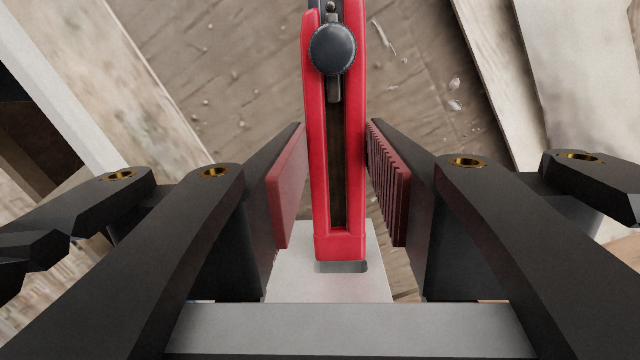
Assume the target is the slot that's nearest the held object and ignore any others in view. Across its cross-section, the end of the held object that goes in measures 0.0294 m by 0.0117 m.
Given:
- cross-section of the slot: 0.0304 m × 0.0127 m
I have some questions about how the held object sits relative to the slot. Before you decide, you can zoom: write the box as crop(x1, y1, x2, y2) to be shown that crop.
crop(200, 50, 460, 310)
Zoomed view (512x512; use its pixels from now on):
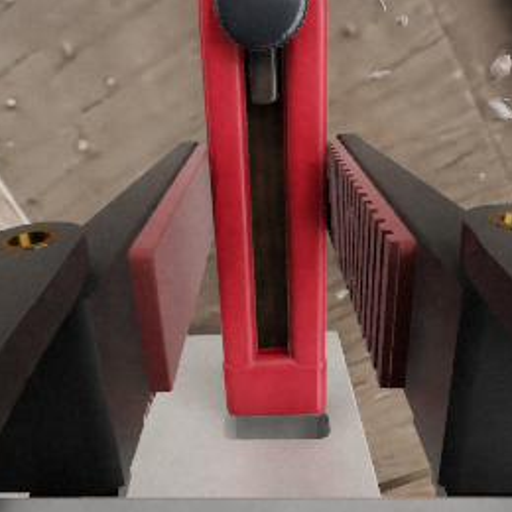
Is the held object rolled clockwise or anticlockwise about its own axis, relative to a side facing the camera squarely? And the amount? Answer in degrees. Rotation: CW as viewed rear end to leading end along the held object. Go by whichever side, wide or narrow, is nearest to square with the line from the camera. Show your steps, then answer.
Across its leading end, its midline runs from (228, 409) to (324, 407)
Square to the camera, that would run from (228, 408) to (324, 407)
So it's rolled about 0°
Answer: 0°
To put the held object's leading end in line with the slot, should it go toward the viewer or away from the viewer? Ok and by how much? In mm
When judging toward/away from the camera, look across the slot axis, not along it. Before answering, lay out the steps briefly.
Leading end at (275, 408), slot at (275, 424)
Gap along the axis ≈ 1.0 mm
Pushed straight in, it lands at (276, 410)
Its miss has a component of 13.6 px away from the viewer
Scale that way ≈ 2.18 px/mm
Offset = 13.6 / 2.18 = 6.2 mm
Answer: 6.2 mm toward
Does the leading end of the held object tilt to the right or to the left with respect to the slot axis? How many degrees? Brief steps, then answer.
Leading end at (275, 408)
50 mm back along its center line: (270, 249)
If it were straight, that would be at (267, 248)
The difference has a component of 2.3 px to the right
At about 3.79 px/mm, that's 2.3 / 3.79 = 0.6 mm
Its rear end leans asin(0.6 / 50) = 1° that way, so its leading end points to the left
Answer: 1° left
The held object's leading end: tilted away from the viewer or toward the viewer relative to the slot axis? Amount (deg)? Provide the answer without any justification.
1° away
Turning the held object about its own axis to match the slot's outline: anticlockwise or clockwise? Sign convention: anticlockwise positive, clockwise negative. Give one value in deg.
-1
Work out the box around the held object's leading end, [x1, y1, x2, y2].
[227, 396, 326, 420]
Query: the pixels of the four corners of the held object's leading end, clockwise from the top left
(229, 398), (321, 396), (326, 418), (227, 420)
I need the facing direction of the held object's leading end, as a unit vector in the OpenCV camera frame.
[0.06, 0.94, 0.34]
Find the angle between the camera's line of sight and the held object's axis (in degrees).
53
